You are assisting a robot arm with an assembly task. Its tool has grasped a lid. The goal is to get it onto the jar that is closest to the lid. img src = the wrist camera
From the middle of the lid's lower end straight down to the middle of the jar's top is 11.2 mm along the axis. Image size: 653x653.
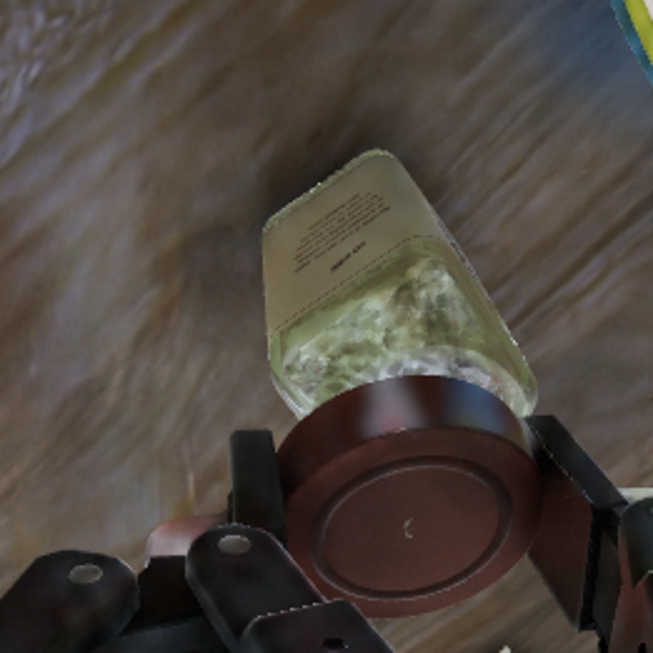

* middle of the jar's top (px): (427, 442)
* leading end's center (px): (398, 479)
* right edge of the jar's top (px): (530, 411)
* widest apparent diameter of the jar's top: 213 px
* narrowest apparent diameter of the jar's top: 178 px
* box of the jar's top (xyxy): [320, 345, 531, 529]
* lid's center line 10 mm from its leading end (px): (409, 522)
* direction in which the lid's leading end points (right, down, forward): [-0.05, -0.57, 0.82]
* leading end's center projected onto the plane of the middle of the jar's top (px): (389, 445)
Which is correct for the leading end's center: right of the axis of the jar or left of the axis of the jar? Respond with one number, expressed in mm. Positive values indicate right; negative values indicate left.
-6.5
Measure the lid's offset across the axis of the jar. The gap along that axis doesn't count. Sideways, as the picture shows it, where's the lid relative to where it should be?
Too far left
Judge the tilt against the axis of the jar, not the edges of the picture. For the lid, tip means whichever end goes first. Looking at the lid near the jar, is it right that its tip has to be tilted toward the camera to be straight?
No
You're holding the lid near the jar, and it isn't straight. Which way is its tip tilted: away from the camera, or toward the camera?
toward
